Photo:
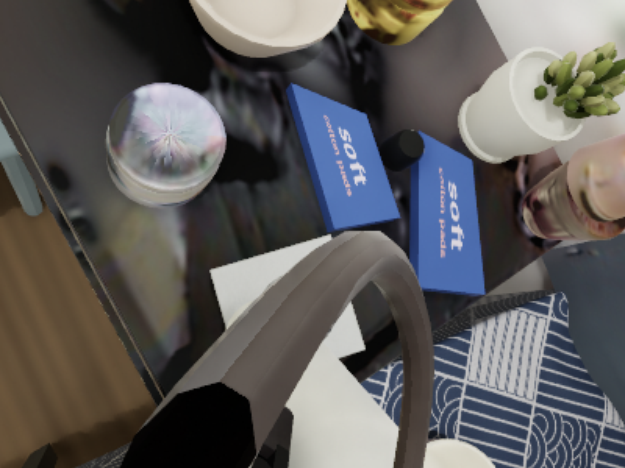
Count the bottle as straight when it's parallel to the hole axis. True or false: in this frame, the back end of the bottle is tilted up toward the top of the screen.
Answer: False
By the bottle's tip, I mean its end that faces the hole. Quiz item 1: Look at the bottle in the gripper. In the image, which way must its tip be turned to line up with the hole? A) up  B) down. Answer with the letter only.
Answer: B
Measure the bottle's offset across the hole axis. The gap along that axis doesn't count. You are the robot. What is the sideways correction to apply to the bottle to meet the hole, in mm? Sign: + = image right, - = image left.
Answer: +16 mm
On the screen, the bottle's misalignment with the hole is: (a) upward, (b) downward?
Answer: (b) downward
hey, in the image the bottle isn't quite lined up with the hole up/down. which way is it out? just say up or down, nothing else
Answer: down
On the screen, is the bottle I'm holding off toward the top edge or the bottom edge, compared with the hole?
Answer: bottom
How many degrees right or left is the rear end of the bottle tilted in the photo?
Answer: 10° right.
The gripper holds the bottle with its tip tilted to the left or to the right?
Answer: The tip is tilted to the left.
